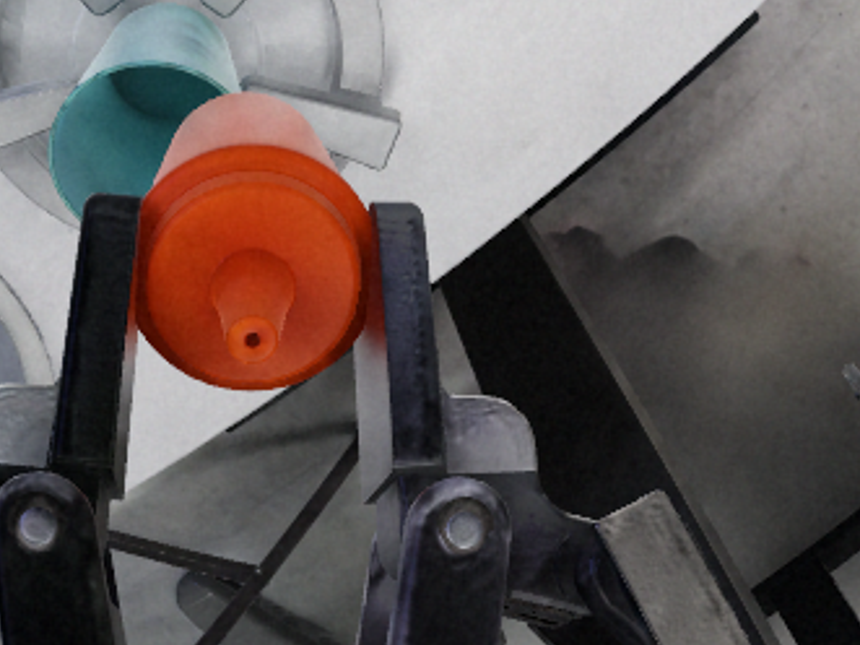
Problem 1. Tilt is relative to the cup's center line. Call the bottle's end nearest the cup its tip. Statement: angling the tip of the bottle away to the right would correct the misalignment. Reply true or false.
false

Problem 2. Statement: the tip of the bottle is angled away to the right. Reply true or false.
true

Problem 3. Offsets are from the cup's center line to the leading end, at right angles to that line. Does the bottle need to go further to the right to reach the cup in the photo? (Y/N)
N

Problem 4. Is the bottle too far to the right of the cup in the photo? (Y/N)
Y

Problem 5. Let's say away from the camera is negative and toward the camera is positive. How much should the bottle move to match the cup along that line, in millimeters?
-2.7 mm

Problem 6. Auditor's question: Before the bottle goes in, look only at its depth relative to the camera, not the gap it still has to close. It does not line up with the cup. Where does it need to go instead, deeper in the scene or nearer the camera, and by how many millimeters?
Deeper in the scene, 2.7 mm

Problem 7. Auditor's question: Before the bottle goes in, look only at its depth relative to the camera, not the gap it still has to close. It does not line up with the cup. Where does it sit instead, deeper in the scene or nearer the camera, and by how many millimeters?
Nearer the camera, 2.7 mm

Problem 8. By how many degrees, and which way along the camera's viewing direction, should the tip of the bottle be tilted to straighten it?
17° toward the camera
